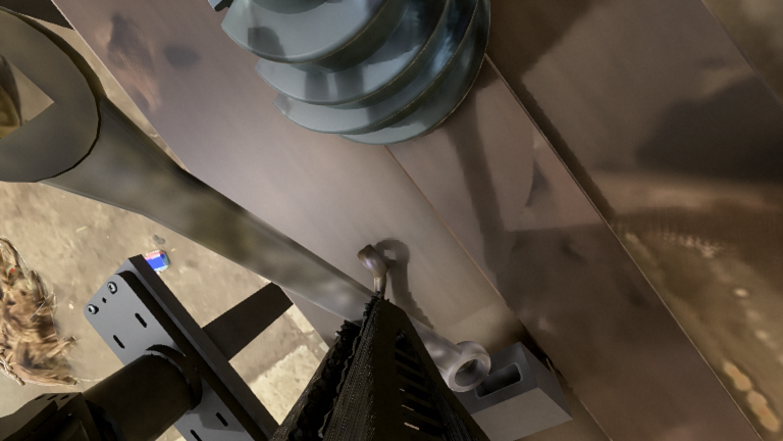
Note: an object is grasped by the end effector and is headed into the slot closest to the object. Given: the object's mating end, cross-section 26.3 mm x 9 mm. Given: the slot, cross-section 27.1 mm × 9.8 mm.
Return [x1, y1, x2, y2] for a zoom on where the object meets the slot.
[400, 300, 540, 440]
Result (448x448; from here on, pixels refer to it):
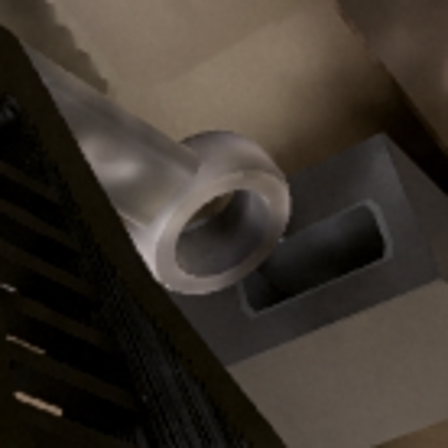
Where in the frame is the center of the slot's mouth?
(309, 258)
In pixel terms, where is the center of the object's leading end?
(254, 237)
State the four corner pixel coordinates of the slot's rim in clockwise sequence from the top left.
(237, 261), (369, 201), (389, 255), (250, 315)
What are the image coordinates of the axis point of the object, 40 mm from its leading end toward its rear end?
(103, 151)
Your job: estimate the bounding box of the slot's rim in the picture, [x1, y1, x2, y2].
[237, 201, 389, 315]
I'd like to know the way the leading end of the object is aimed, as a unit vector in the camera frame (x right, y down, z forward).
[0.69, 0.55, 0.47]
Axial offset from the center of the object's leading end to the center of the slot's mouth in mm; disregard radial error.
15 mm
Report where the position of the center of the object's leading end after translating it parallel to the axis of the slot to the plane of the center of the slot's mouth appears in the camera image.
(302, 277)
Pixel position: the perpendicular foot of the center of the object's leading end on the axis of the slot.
(262, 218)
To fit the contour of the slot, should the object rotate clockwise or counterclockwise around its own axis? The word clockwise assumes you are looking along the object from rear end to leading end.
clockwise
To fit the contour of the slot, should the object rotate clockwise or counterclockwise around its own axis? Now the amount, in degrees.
clockwise, 20.3°
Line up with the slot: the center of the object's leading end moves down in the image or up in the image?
up
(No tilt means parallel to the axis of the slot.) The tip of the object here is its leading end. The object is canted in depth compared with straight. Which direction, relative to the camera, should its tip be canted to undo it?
Toward the camera
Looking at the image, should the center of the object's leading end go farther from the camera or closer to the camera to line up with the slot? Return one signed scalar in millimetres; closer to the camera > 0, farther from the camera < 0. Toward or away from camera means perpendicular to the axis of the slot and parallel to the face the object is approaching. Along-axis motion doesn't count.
-1
